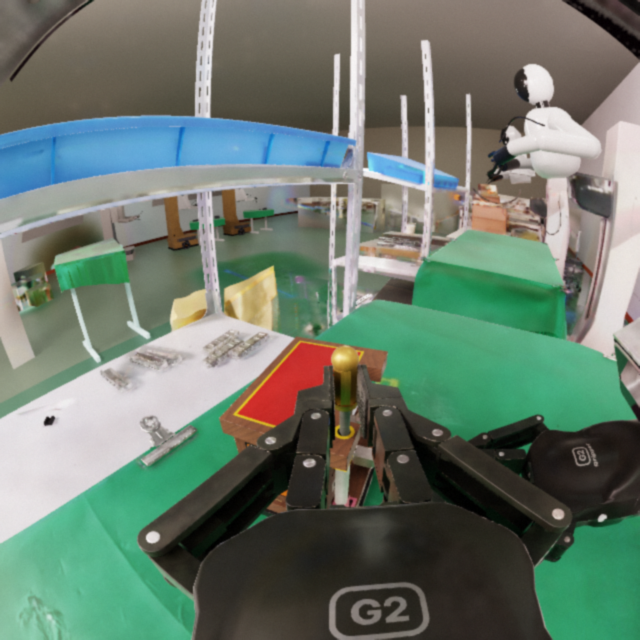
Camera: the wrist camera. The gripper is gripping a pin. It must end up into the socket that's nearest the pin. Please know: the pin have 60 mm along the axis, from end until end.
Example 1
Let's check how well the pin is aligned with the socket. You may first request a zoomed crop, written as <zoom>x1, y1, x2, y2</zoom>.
<zoom>290, 380, 390, 480</zoom>
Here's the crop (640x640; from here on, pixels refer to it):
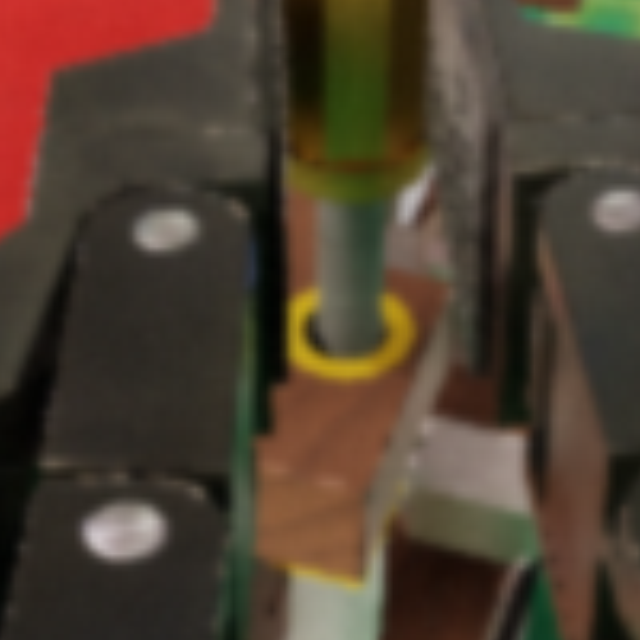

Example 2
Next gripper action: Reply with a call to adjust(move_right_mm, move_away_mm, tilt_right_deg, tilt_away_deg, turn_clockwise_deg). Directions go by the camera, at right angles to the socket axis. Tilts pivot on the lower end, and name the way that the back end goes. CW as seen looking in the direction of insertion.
adjust(-0.4, 4.2, 1, -1, 0)

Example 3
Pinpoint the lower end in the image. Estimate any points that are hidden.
(349, 347)

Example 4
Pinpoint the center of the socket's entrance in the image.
(345, 330)

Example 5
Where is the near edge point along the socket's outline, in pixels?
(344, 357)

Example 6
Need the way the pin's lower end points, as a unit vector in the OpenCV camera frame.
[0.04, 0.91, 0.41]

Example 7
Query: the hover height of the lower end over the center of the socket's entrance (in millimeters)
1.9 mm

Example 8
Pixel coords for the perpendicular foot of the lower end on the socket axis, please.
(346, 316)

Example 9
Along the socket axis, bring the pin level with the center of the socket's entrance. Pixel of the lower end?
(348, 361)

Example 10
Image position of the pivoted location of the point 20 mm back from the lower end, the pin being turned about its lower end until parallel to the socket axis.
(356, 189)
